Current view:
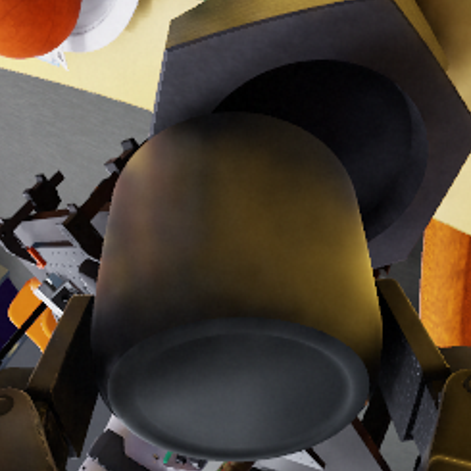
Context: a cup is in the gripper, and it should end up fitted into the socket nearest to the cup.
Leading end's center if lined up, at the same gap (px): (321, 189)
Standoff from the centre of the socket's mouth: 8.2 mm
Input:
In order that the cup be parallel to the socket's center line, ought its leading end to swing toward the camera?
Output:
Yes
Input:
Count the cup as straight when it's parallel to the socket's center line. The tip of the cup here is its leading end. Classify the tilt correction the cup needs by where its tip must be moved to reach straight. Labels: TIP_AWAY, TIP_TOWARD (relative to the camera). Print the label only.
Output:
TIP_TOWARD
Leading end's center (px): (234, 226)
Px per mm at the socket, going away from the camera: 2.4
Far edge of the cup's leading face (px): (264, 311)
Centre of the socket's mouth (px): (315, 175)
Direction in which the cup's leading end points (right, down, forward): [-0.08, -0.62, 0.78]
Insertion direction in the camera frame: [-0.14, -0.69, 0.71]
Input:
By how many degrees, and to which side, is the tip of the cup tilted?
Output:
2° to the right
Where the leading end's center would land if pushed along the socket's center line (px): (232, 211)
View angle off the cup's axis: 34 degrees
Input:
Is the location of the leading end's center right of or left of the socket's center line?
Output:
Left
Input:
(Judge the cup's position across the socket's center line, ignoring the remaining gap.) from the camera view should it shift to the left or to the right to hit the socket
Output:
to the right
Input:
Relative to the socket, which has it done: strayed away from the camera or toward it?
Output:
away
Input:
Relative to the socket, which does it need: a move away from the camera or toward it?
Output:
toward
